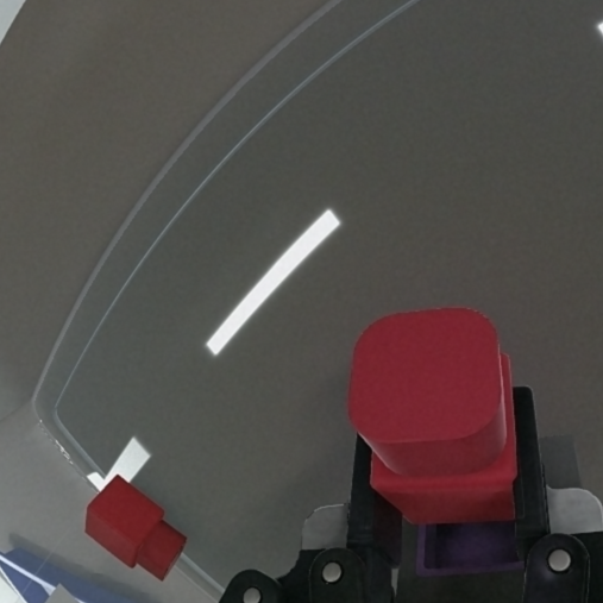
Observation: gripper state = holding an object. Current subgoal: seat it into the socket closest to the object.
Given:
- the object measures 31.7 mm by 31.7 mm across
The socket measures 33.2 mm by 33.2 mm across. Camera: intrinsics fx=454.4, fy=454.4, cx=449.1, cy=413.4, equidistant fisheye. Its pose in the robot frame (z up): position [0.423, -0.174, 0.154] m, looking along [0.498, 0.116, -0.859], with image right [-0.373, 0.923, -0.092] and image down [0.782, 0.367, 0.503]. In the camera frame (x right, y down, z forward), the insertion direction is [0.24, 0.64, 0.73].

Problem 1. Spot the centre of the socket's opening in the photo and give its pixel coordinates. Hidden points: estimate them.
(480, 513)
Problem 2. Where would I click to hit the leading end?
(463, 470)
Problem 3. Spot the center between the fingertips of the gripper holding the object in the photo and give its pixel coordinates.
(450, 413)
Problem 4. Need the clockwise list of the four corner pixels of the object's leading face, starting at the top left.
(412, 425), (513, 417), (520, 519), (409, 524)
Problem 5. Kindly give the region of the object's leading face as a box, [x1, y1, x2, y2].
[409, 417, 520, 524]
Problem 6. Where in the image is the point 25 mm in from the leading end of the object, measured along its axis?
(450, 437)
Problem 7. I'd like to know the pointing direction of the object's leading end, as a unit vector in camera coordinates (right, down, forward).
[0.16, 0.43, 0.89]
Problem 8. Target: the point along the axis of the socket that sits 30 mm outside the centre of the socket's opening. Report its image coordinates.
(457, 455)
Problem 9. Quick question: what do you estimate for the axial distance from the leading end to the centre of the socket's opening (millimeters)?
8.3
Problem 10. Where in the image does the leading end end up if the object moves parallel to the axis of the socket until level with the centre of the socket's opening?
(469, 485)
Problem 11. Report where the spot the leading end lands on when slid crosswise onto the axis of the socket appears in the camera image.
(474, 499)
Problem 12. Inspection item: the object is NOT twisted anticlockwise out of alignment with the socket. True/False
True
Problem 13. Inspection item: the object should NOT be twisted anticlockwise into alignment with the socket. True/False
False
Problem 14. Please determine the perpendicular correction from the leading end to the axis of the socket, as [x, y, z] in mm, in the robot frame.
[0.9, 4.6, 9.9]
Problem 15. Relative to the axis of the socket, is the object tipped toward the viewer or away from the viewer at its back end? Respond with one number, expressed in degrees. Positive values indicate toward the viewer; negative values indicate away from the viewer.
+16
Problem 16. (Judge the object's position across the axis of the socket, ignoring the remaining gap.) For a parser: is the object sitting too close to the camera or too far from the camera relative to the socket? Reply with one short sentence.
It is too far from the camera.
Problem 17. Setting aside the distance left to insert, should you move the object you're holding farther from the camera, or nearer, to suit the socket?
Nearer
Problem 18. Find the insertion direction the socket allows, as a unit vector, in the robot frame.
[0.78, 0.54, -0.32]
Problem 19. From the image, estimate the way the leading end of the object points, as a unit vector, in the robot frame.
[0.72, 0.40, -0.56]
